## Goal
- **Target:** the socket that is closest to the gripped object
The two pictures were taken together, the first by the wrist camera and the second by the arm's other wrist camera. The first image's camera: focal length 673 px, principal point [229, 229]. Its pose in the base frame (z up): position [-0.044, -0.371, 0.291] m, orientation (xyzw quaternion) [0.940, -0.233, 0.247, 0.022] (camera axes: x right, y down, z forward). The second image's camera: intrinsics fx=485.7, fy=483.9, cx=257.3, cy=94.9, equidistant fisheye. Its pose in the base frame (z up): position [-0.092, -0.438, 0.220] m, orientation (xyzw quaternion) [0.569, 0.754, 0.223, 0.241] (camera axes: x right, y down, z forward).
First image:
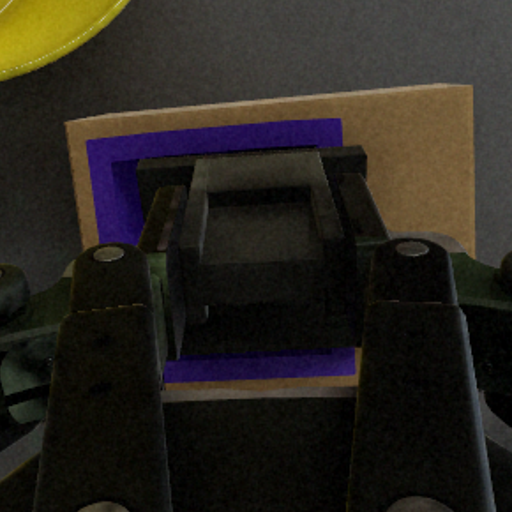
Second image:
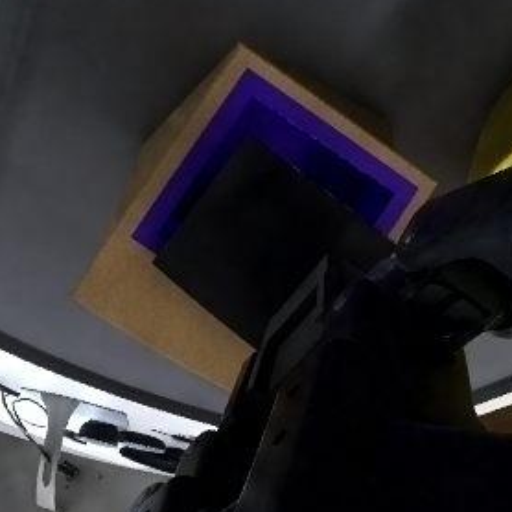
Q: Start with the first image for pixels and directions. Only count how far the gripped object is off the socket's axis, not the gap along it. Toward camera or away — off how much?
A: 7 mm toward the camera.
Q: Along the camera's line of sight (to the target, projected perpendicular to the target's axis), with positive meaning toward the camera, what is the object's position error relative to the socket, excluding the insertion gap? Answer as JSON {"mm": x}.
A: {"mm": 7}
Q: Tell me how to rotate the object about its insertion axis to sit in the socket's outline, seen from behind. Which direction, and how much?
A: Counterclockwise, 1.8 degrees
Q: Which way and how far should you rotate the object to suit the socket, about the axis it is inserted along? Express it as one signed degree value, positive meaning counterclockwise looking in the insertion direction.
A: +1.8°
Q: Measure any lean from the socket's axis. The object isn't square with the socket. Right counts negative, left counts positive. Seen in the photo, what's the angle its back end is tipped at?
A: -7.7°
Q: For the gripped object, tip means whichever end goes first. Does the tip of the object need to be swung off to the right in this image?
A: Yes.
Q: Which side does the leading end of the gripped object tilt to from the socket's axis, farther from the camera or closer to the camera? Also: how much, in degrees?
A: 10.1° closer
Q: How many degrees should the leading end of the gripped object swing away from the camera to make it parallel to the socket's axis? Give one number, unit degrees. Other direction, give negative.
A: 10.1
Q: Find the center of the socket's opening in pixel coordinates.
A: [223, 258]
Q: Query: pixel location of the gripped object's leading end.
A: [256, 255]
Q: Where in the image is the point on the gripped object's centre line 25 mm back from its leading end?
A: [258, 302]
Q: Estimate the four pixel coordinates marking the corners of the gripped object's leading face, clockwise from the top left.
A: [139, 158], [362, 144], [360, 342], [165, 351]
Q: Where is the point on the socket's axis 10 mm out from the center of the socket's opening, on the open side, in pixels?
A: [219, 268]
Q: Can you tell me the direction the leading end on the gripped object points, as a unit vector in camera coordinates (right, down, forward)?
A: [0.02, -0.42, 0.91]
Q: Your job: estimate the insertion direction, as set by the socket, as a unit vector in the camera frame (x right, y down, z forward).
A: [0.10, -0.22, 0.97]
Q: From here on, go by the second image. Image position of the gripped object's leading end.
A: [270, 255]
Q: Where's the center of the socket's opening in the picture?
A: [278, 216]
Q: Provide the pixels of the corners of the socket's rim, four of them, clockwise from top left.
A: [253, 94], [396, 194], [300, 322], [156, 234]
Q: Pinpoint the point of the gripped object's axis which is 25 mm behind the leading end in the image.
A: [259, 277]
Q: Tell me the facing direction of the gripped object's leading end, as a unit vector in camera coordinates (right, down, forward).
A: [0.15, 0.06, 0.99]
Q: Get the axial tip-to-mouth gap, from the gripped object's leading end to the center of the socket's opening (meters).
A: 0.011
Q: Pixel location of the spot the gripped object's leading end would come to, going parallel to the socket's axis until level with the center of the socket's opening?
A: [267, 244]
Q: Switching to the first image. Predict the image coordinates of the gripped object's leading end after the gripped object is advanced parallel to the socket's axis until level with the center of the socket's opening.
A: [258, 246]
